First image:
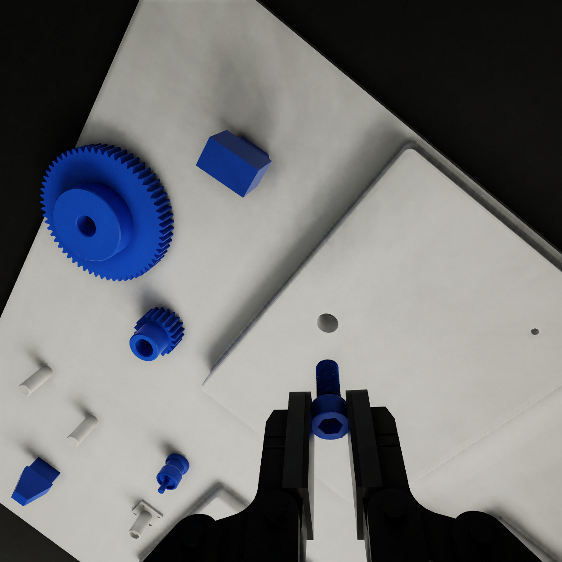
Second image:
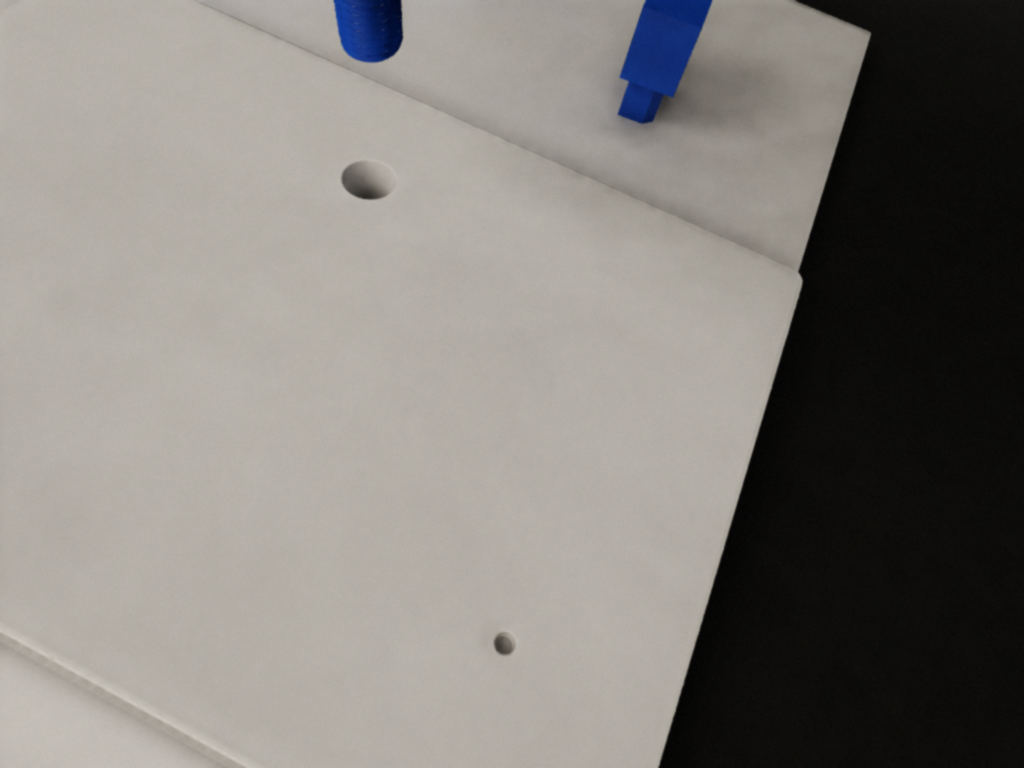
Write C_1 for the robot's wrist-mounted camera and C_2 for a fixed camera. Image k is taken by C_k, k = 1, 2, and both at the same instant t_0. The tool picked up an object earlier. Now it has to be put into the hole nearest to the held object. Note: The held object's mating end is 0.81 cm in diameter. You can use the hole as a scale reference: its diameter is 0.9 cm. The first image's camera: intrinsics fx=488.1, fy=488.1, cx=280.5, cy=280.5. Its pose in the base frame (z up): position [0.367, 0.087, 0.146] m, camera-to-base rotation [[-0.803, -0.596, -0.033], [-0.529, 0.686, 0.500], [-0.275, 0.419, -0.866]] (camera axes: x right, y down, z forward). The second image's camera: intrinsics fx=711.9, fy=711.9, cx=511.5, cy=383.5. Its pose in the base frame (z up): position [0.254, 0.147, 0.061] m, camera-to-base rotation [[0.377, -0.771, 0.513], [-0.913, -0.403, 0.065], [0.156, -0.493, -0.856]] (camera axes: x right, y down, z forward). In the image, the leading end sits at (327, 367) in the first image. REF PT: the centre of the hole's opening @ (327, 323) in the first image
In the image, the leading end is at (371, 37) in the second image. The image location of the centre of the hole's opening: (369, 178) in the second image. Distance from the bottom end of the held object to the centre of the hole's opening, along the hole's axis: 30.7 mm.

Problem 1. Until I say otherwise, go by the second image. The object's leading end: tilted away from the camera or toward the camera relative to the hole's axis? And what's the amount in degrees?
14° away
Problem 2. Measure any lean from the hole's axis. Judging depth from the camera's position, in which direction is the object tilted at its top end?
Toward the camera's position
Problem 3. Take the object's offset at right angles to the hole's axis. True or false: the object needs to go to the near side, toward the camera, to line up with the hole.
False
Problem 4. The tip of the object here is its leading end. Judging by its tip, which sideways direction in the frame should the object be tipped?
Left
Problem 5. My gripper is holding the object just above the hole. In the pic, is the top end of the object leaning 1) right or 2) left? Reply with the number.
2
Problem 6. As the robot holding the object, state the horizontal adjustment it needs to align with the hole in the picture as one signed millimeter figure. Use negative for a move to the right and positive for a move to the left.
+1 mm
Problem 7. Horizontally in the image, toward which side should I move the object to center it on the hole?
The left.
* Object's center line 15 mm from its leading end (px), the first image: (328, 396)
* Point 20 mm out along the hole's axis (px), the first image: (317, 349)
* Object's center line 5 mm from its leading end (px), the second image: (368, 7)
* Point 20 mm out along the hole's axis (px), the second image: (367, 77)
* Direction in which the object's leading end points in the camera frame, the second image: [-0.12, 0.27, 0.95]
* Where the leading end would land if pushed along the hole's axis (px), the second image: (373, 205)
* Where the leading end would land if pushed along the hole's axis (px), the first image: (341, 325)
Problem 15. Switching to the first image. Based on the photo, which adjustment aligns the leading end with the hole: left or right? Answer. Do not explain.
Left
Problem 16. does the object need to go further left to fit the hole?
yes
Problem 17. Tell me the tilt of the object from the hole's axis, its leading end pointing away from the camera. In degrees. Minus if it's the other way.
-1
